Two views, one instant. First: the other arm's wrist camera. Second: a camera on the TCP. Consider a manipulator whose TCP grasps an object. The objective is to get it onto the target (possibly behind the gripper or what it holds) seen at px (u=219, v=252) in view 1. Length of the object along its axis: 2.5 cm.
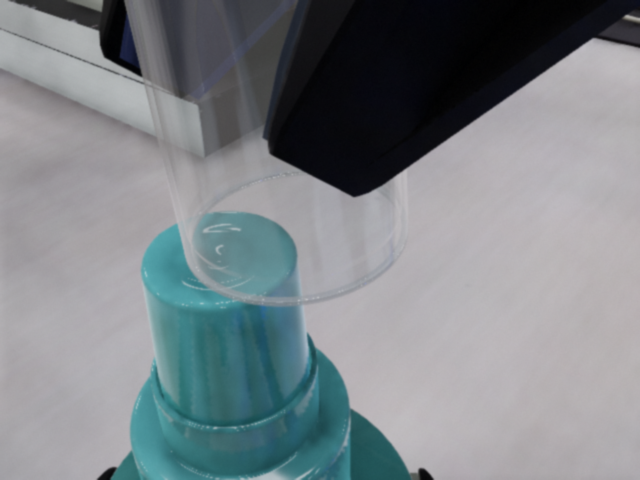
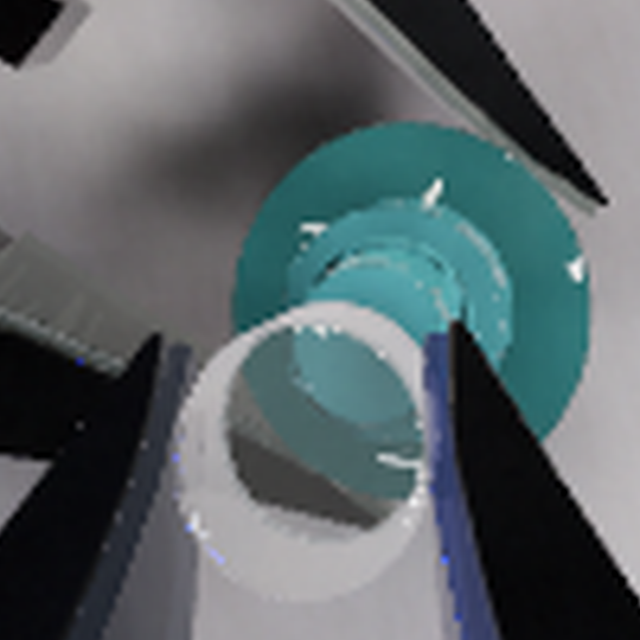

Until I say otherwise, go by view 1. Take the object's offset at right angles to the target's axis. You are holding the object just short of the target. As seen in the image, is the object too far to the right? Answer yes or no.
Yes

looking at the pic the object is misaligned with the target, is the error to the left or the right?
to the right

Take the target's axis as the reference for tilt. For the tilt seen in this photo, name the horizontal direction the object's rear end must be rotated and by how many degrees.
Right, 5°

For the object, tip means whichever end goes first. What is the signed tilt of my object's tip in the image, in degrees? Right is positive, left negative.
5°

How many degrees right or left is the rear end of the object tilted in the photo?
5° left.
